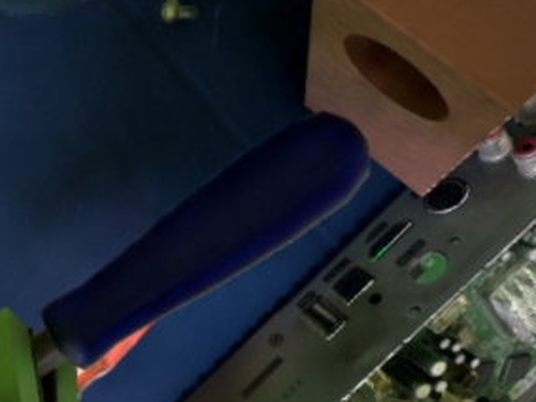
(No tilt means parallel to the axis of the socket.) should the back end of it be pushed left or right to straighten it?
right
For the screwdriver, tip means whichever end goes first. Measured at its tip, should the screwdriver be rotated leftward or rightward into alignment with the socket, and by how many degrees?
Leftward, 13°
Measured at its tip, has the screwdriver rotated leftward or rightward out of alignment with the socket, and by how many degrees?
Rightward, 13°
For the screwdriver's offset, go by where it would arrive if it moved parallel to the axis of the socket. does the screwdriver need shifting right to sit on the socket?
no
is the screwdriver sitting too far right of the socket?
yes
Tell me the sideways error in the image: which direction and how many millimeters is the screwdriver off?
Right, 1.8 mm
